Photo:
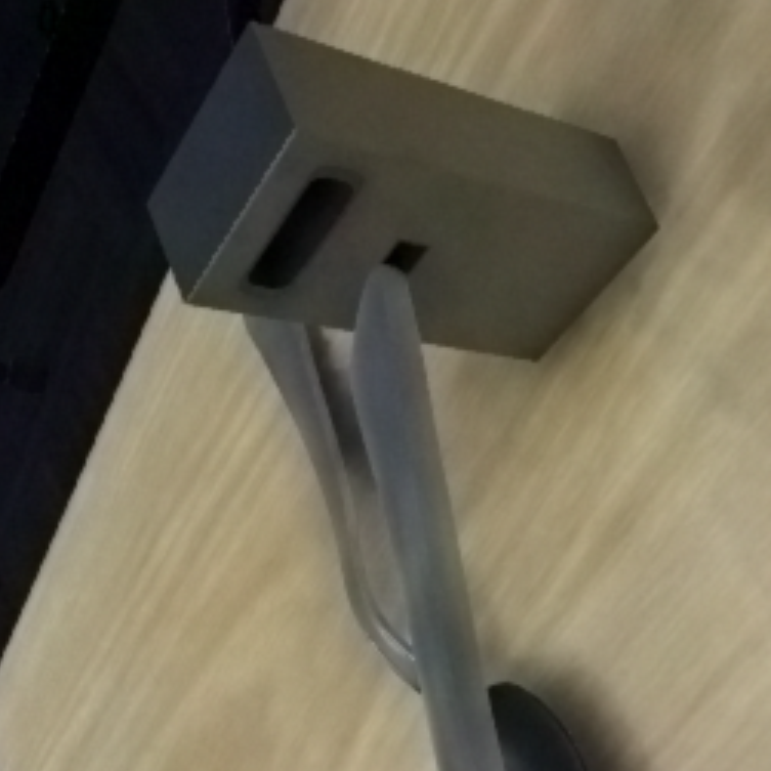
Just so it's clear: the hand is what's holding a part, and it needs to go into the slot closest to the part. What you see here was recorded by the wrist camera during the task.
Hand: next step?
Swing the part's tail end 7 deg right and 22 deg away from the camera, pivoting on its leading end. Roll it 16 deg clockwise, as seen from its tail end. Move the part 6.3 mm left and 1.5 mm away from the camera. Then slide it straight in.
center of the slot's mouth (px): (300, 235)
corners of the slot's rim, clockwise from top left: (315, 174), (361, 185), (287, 291), (242, 283)
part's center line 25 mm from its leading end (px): (391, 397)
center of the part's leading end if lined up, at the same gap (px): (335, 320)
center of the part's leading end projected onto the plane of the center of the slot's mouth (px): (334, 213)
